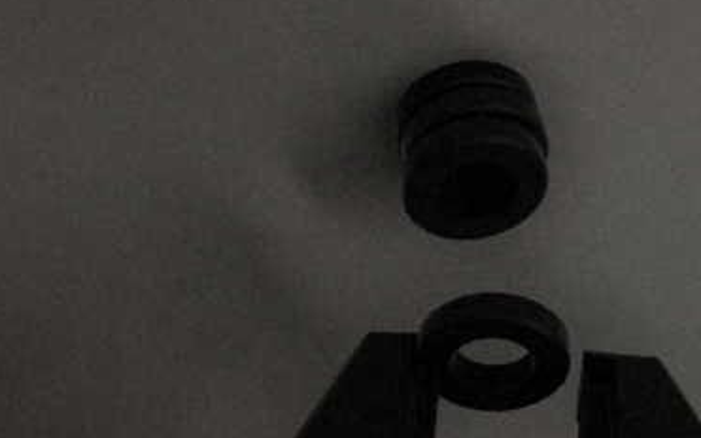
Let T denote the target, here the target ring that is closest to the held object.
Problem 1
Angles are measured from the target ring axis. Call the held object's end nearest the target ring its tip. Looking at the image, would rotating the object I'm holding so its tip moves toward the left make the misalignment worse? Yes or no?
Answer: No

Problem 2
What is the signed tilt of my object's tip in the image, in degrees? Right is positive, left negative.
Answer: 11.1°

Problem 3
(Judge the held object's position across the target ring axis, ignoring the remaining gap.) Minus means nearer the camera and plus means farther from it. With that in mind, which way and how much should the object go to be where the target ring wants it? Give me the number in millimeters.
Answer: -3.1 mm

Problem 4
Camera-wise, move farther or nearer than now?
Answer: Nearer

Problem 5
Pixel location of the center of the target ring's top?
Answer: [476, 192]

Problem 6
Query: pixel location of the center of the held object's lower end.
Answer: [493, 339]

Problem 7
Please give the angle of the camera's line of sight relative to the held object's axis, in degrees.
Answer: 50.4 degrees

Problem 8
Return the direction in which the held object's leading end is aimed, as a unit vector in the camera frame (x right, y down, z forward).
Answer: [0.01, -0.74, 0.68]

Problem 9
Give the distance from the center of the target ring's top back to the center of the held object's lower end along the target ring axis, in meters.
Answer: 0.0096 m

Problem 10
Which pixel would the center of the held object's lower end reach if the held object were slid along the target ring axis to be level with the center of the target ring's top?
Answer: [468, 227]
